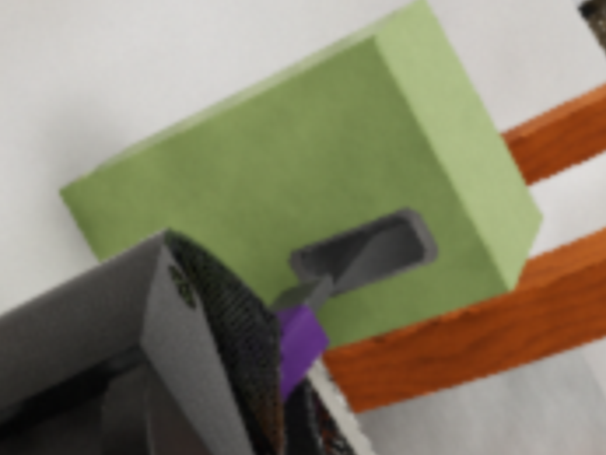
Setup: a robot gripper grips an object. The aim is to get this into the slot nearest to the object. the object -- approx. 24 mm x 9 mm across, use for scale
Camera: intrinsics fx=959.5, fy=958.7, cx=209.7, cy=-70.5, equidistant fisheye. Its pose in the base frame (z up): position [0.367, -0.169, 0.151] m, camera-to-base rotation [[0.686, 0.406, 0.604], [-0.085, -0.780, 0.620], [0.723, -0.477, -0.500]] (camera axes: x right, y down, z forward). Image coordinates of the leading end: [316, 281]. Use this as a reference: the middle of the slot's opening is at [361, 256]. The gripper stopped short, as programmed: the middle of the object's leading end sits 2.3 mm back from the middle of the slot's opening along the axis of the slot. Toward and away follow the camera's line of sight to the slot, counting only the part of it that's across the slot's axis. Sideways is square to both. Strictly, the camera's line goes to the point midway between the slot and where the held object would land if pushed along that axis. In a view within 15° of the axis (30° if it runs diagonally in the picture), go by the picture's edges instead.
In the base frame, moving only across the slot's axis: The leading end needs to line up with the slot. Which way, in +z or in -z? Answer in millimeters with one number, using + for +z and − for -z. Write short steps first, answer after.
Move right ≈ 3.5 mm, along [0.56, -0.71, 0.44]
Move away from the camera ≈ -8.9 mm, along [0.27, -0.34, -0.90]
z: 3.5 × 0.44 + -8.9 × -0.9 = 9.6 mm
Answer: 9.6
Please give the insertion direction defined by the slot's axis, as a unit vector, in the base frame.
[0.78, 0.62, 0.00]
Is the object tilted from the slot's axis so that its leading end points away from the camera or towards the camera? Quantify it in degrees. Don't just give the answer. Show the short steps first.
If it were straight, the object would be seen about 38° from end-on
It's seen about 43° from end-on
Its rear end leans 43 - 38 = 5° away from the camera, so its leading end points towards the camera
Answer: 5° towards
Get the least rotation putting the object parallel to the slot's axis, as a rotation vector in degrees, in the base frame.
[-3, 4, -2]
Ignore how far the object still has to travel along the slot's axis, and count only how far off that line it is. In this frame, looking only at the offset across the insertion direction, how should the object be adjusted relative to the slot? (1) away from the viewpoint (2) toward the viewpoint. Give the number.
2
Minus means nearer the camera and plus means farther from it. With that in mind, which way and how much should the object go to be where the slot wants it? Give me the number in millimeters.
-8.9 mm
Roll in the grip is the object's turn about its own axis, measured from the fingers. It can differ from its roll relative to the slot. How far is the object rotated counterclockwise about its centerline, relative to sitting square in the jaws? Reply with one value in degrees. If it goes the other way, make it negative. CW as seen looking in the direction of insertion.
1
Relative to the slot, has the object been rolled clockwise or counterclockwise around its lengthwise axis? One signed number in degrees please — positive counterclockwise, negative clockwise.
1
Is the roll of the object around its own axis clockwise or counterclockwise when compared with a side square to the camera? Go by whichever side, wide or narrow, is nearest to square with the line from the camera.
clockwise
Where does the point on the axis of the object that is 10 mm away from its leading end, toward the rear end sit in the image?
[292, 310]
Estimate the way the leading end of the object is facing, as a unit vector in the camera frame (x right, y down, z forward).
[0.52, -0.24, 0.82]
